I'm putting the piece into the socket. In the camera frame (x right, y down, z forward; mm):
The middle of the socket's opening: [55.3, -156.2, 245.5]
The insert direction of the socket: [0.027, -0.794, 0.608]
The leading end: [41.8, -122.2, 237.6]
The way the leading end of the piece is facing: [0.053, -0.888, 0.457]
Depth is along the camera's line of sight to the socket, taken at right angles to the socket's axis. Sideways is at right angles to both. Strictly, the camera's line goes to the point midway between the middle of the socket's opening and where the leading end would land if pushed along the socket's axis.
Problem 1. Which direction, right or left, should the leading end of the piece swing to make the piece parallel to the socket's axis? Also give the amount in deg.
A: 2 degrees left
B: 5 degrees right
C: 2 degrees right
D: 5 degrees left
D
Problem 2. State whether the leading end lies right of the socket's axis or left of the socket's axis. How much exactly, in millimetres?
left, 17.0 mm
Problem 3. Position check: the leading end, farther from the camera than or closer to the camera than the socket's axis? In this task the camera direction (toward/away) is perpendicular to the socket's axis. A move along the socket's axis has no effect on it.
farther
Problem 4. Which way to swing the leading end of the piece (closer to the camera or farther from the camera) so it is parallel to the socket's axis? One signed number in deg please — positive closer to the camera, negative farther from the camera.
-9
